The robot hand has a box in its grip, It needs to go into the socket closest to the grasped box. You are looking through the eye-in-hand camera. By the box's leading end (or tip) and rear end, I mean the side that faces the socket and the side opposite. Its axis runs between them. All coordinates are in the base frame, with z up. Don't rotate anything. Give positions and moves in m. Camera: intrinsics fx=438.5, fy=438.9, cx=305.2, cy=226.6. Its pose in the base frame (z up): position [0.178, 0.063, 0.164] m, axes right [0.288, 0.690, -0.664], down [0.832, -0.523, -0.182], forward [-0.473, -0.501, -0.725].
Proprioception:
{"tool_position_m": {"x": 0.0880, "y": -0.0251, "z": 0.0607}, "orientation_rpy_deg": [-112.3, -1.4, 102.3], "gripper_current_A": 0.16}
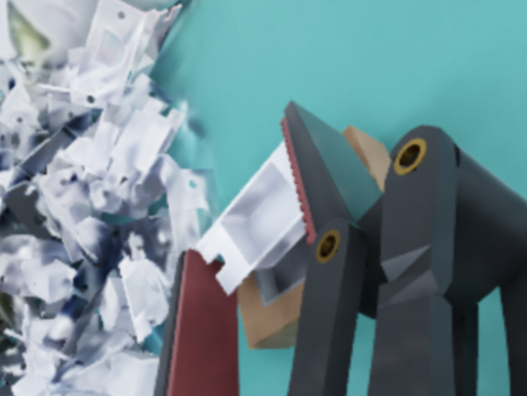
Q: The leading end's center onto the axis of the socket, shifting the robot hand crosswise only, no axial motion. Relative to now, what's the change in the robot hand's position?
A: {"x": 0.0106, "y": -0.0083, "z": 0.0000}
